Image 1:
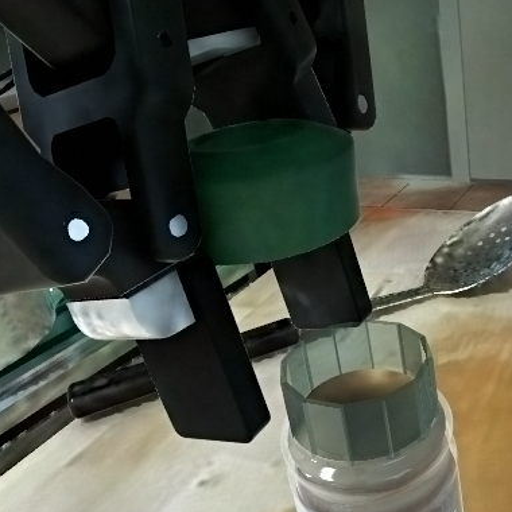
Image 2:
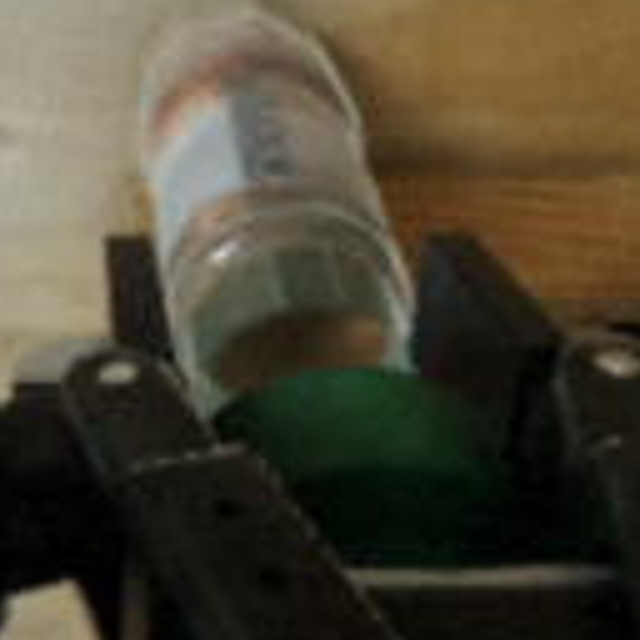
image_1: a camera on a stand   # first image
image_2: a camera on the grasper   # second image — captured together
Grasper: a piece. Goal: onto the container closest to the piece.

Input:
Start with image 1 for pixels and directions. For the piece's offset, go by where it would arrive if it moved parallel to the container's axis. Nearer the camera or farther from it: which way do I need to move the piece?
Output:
Nearer the camera.
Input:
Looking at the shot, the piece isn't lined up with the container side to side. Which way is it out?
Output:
Left
